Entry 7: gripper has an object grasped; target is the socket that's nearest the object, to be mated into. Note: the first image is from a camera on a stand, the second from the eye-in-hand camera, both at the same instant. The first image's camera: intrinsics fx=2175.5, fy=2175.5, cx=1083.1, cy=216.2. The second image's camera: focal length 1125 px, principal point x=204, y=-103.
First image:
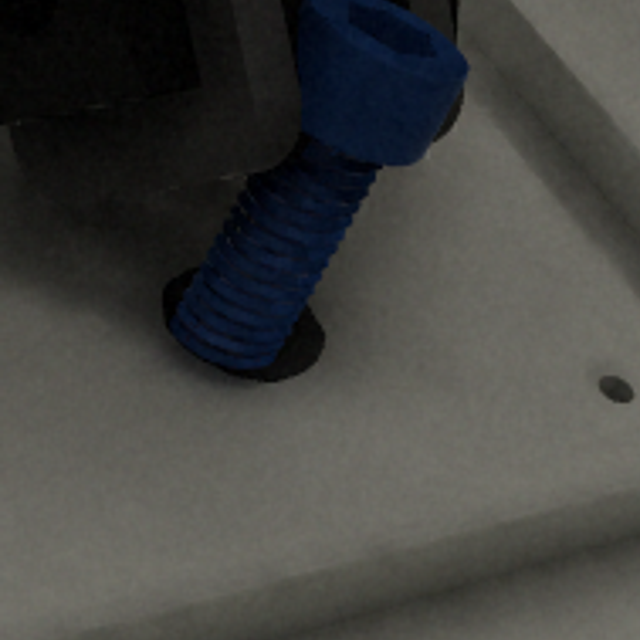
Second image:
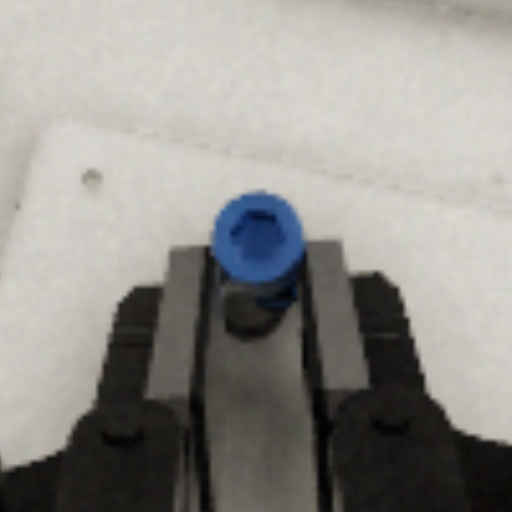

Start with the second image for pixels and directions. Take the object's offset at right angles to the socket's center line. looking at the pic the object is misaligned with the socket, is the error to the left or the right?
to the right
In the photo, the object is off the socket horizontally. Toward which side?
The right side
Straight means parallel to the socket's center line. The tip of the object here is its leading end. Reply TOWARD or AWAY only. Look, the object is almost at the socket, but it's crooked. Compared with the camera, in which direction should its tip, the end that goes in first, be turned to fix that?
TOWARD
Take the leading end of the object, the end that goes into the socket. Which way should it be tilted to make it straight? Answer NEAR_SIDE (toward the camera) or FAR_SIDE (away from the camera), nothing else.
NEAR_SIDE
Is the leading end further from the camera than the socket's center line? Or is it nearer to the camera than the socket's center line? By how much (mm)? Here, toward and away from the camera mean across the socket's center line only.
Further, 3.1 mm
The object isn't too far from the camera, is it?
Yes, it is.
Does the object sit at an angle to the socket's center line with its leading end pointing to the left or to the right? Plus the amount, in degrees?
Right, 10 degrees
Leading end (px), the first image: x=222, y=340
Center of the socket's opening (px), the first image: x=244, y=321
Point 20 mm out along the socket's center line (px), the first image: x=336, y=130
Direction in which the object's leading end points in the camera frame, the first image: [-0.54, 0.81, 0.23]
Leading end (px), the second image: x=275, y=285
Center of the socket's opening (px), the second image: x=248, y=299
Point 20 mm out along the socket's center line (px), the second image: x=260, y=255
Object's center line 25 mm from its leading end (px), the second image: x=257, y=242
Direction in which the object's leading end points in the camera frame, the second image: [0.15, 0.53, 0.83]
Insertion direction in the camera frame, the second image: [-0.06, 0.60, 0.80]
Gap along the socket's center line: 1.2 mm
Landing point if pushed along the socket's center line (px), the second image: x=274, y=288
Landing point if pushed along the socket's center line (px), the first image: x=216, y=351
